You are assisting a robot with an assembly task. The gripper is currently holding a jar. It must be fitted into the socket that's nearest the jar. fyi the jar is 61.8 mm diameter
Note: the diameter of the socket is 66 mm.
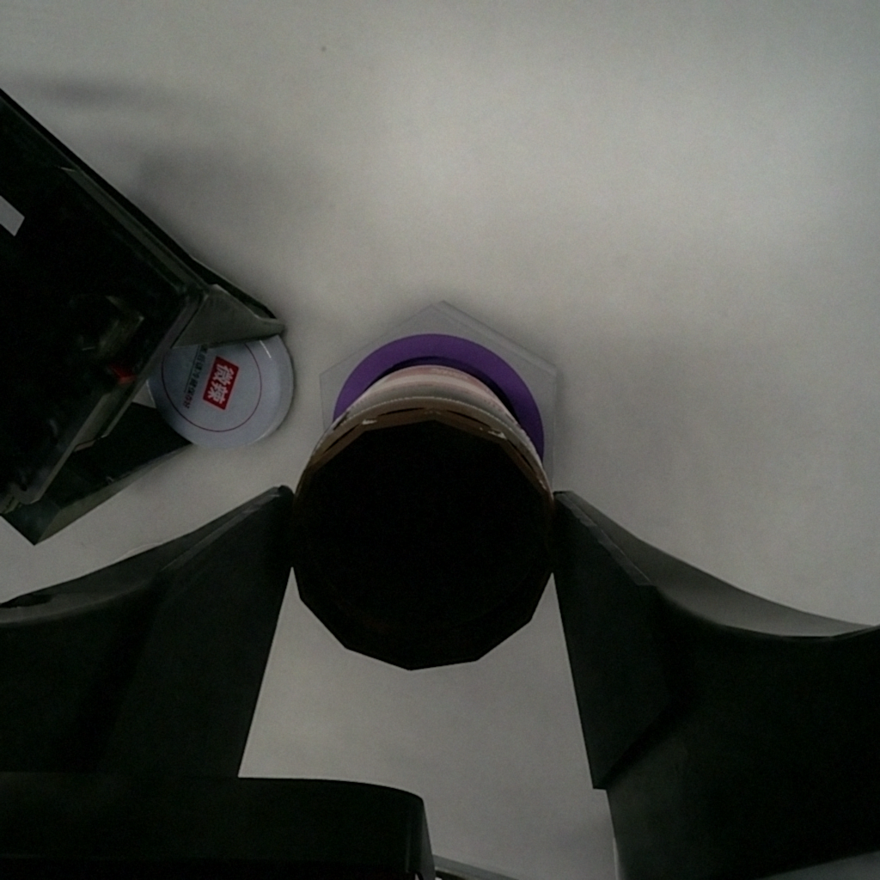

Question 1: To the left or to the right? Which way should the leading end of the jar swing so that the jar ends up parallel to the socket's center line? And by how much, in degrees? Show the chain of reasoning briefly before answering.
Leading end at [429, 451]
50 mm back along its center line: [426, 487]
If it were straight, that would be at [392, 502]
The difference has a component of 33.8 px to the right
At about 3.46 px/mm, that's 33.8 / 3.46 = 9.8 mm
Its tail end leans asin(9.8 / 50) = 11° that way, so its leading end points to the left
Final answer: Right, 11°
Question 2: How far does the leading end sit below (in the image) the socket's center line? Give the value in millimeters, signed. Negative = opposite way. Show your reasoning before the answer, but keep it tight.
Leading end at [429, 451], socket at [434, 442]
Gap along the axis ≈ 11.8 mm
Pushed straight in, it lands at [435, 441]
Its miss has a component of 1.0 px toward the top of the picture
Scale that way ≈ 2.53 px/mm
Offset = 1.0 / 2.53 = 0.4 mm
Final answer: -0.4
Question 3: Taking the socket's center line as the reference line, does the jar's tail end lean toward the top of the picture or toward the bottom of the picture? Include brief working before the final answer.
Leading end at [429, 451]
50 mm back along its center line: [426, 487]
If it were straight, that would be at [392, 502]
The difference has a component of 15.9 px toward the top of the picture
At about 3.32 px/mm, that's 15.9 / 3.32 = 4.8 mm
Its tail end leans asin(4.8 / 50) = 6° that way, so its leading end points toward the bottom of the picture
Final answer: Up
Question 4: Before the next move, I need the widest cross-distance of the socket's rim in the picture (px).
174 px
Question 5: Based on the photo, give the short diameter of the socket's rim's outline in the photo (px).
162 px
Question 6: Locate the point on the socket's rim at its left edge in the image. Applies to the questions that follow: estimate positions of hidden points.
[351, 438]
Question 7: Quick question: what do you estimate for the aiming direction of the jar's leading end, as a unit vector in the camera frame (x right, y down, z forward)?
[0.00, -0.19, 0.98]
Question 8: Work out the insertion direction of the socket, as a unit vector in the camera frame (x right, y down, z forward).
[0.19, -0.27, 0.94]
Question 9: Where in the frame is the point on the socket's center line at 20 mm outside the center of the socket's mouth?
[422, 458]
